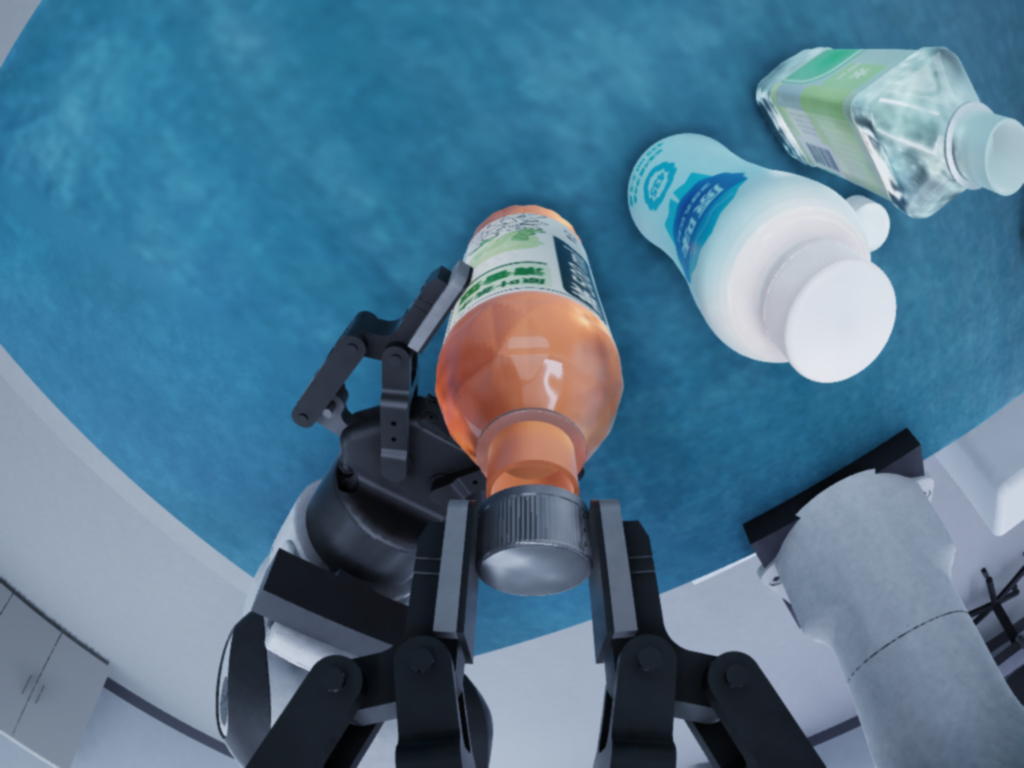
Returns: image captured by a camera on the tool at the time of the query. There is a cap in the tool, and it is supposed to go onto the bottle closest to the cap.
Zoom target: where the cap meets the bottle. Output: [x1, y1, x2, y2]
[420, 450, 610, 640]
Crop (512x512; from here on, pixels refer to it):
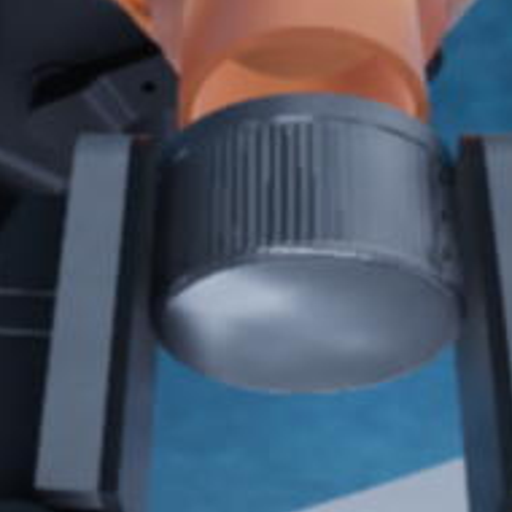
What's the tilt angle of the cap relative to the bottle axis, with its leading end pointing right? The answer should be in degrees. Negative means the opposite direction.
+1
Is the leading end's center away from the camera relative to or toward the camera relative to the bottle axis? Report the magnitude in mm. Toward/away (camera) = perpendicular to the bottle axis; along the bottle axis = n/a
away, 5 mm
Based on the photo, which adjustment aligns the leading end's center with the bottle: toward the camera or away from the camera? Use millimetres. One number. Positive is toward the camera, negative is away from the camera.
+5
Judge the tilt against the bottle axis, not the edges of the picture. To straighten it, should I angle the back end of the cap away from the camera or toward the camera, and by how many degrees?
Toward the camera, 9 degrees
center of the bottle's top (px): [303, 121]
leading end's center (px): [305, 181]
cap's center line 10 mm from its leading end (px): [306, 266]
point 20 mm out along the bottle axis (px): [308, 277]
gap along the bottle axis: 3 mm
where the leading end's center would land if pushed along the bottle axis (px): [305, 159]
